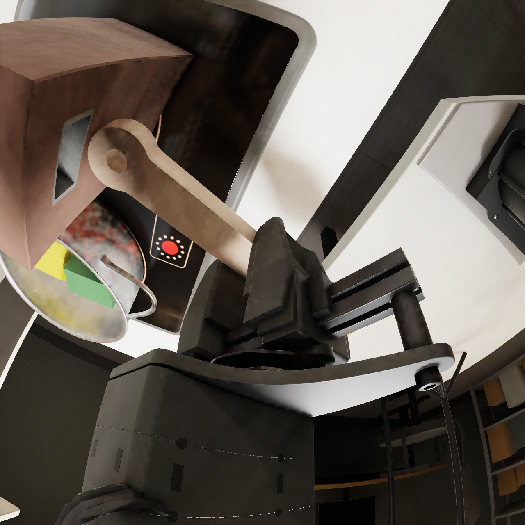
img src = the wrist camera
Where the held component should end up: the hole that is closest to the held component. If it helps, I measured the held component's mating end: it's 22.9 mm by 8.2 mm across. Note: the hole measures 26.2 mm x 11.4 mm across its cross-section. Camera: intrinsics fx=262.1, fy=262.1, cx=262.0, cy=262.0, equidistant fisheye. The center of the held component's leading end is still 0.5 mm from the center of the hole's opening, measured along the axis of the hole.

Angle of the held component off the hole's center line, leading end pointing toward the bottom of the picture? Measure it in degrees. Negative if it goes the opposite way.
-6
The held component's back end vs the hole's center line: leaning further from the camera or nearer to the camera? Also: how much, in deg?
further, 10°
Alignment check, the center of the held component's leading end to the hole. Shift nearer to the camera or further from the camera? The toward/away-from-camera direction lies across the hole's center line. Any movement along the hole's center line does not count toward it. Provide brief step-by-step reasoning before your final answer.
Leading end at (96, 135), hole at (70, 158)
Gap along the axis ≈ 0.5 mm
Pushed straight in, it lands at (95, 134)
Its miss has a component of 9.4 px further from the camera
Scale that way ≈ 1.32 px/mm
Offset = 9.4 / 1.32 = 7.1 mm
=> nearer
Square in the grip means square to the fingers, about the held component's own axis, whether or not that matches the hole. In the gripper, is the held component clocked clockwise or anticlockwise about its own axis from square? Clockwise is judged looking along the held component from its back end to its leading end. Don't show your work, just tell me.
anticlockwise
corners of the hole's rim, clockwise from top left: (64, 127), (91, 114), (75, 182), (54, 201)
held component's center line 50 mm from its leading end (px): (211, 224)
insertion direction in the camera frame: [-0.80, -0.48, -0.35]
